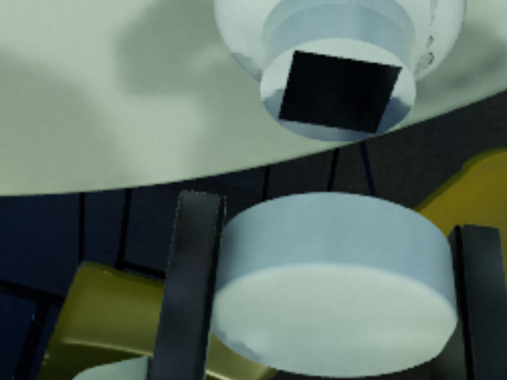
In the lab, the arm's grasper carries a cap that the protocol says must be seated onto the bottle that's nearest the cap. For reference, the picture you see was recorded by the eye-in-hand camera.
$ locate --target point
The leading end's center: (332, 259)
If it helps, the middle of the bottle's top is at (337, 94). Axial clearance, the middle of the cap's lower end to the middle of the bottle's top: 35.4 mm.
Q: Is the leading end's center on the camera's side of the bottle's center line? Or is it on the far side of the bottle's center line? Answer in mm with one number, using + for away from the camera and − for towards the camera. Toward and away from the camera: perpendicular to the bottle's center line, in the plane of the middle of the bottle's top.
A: 2.1
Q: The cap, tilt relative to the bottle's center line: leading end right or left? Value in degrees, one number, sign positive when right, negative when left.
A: 0
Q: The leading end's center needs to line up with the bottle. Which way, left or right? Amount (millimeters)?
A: 0.5 mm right
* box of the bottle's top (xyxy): [260, 38, 414, 141]
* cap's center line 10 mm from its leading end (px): (331, 316)
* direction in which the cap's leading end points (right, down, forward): [0.06, -0.71, 0.70]
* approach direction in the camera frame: [0.06, -0.71, 0.70]
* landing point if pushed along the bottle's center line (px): (334, 101)
